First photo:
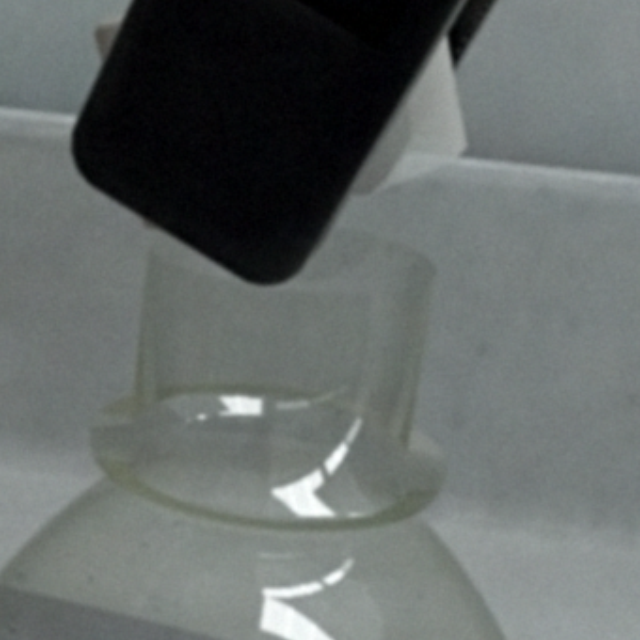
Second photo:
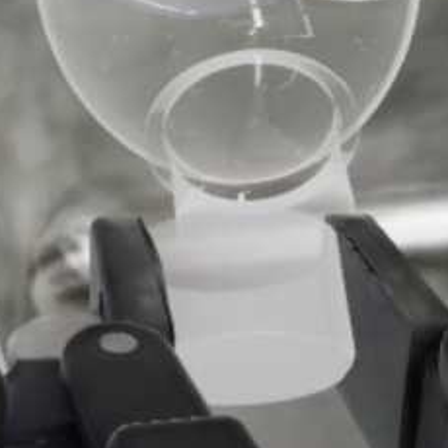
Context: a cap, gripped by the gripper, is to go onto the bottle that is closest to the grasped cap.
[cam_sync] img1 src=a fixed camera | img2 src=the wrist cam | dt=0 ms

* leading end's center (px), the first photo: [301, 182]
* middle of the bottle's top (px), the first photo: [268, 437]
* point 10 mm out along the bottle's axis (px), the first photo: [280, 333]
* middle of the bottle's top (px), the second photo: [251, 141]
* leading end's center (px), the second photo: [231, 251]
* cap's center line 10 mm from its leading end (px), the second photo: [239, 318]
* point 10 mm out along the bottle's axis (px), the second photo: [259, 186]
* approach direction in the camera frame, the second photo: [0.04, -0.63, 0.77]
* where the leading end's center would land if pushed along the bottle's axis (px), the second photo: [217, 145]
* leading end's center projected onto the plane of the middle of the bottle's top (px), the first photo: [273, 418]

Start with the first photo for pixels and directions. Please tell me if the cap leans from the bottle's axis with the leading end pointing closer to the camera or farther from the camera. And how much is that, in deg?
2° closer

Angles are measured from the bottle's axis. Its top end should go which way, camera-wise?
Toward the camera.

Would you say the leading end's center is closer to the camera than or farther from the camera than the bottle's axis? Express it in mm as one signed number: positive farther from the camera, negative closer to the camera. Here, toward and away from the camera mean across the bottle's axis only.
5.3

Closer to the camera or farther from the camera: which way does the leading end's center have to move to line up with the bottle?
closer

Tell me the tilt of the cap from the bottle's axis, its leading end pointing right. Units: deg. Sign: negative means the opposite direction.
19

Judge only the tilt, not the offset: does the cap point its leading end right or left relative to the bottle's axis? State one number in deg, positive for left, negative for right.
-19

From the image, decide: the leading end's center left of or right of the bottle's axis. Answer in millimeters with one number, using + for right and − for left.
0.2

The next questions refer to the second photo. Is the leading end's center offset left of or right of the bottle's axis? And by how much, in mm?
5.3 mm left

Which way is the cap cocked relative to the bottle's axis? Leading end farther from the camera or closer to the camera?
closer
